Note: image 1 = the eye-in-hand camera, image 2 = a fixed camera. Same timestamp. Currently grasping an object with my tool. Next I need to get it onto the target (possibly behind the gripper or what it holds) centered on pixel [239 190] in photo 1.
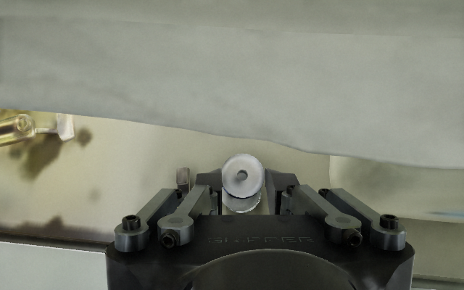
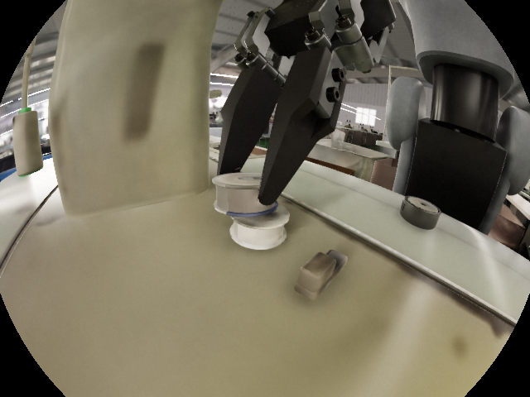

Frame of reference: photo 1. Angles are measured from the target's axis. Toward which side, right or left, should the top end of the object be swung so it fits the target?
left
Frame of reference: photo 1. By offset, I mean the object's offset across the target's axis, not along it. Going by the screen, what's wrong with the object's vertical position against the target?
It's high
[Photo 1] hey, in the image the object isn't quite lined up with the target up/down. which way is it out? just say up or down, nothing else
up
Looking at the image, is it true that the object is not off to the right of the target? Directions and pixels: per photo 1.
No
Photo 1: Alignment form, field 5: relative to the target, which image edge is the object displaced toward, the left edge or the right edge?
Right edge
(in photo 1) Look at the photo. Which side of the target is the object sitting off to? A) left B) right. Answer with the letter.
B
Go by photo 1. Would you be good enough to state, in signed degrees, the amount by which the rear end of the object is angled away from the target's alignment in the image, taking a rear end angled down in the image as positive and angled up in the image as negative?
+2°
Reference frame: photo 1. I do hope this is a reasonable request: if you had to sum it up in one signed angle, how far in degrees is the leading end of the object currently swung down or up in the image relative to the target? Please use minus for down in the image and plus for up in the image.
+2°
